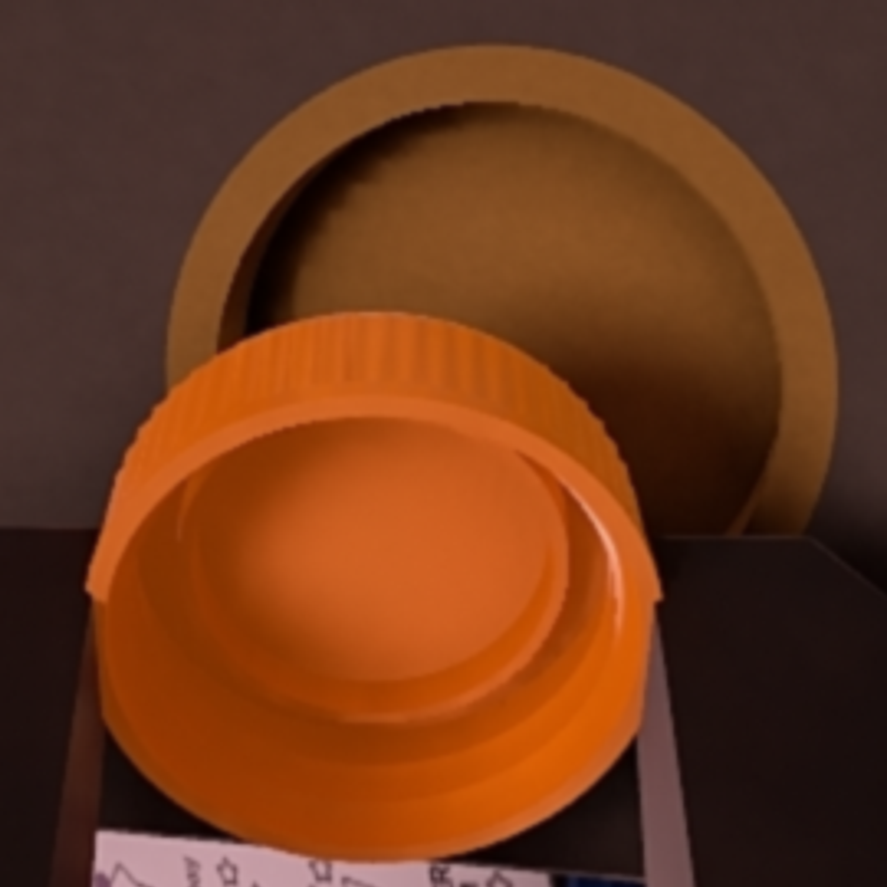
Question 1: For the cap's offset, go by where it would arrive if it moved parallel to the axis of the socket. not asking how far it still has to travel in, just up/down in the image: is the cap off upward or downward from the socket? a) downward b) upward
a
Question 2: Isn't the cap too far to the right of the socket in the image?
No
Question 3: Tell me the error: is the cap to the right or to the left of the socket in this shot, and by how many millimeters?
To the left, 4.5 millimeters
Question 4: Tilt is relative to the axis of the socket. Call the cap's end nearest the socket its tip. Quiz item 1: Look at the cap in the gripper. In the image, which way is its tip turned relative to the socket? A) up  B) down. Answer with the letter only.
A
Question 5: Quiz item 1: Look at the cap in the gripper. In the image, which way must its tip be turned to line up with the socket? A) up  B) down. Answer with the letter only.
B
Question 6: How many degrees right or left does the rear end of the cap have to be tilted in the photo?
12° left.
